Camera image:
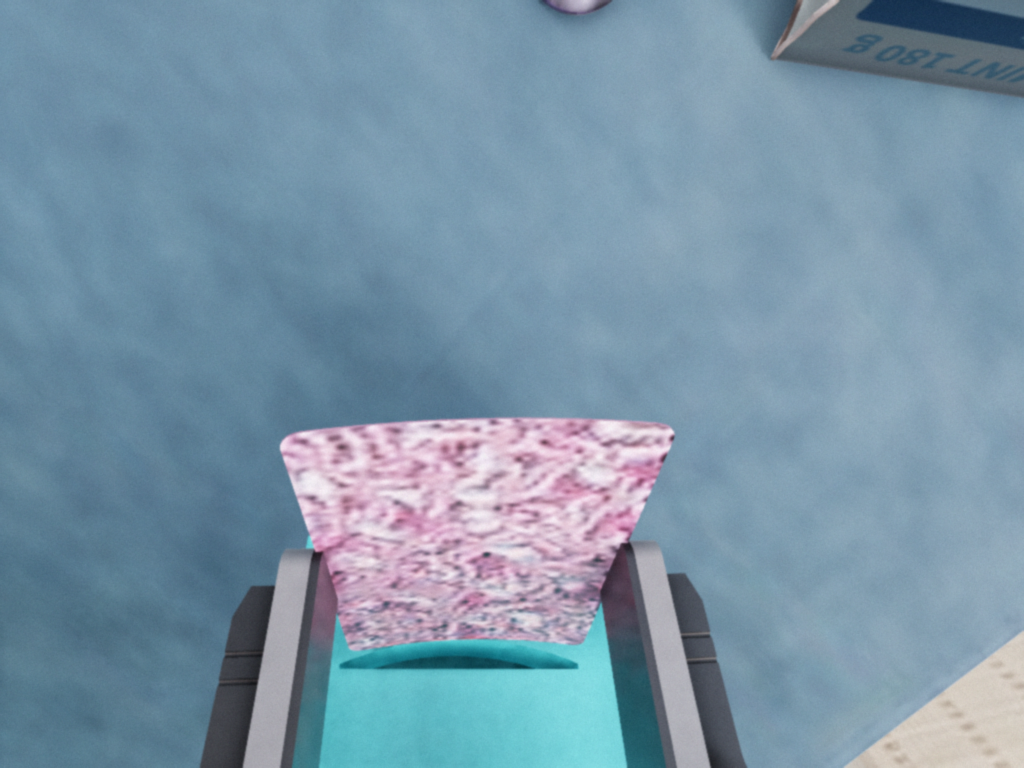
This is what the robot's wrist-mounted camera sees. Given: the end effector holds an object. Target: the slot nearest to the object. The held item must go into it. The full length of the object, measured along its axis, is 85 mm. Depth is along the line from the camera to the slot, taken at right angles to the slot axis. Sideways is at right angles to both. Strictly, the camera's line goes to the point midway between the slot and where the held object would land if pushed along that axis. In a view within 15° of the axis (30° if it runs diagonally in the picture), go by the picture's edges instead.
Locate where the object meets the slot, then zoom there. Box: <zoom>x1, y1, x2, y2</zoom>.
<zoom>270, 330, 680, 740</zoom>
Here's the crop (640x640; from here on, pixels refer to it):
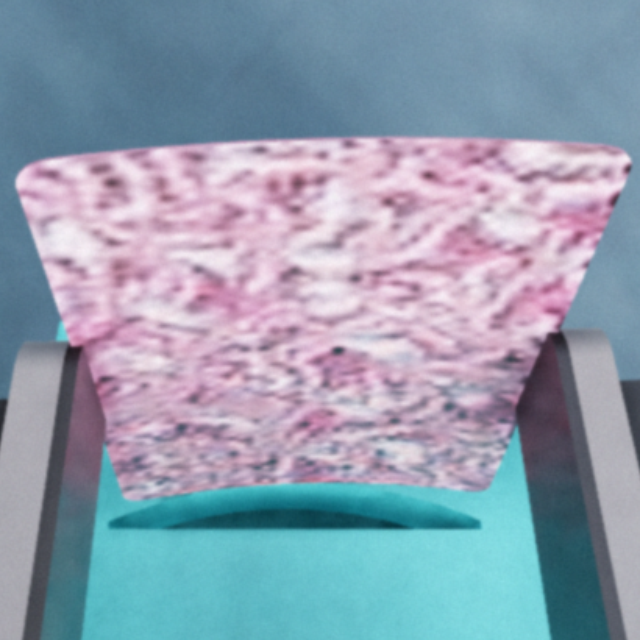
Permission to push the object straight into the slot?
No. Tilt the object's tail end 6° right, pivoting on its leading end. Then push it straight in.
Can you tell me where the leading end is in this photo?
(309, 489)
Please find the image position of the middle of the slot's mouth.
(301, 505)
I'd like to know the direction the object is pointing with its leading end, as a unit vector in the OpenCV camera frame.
[-0.08, 0.67, 0.74]
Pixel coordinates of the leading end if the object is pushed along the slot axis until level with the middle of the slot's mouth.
(301, 508)
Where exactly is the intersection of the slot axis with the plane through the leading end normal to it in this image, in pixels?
(309, 486)
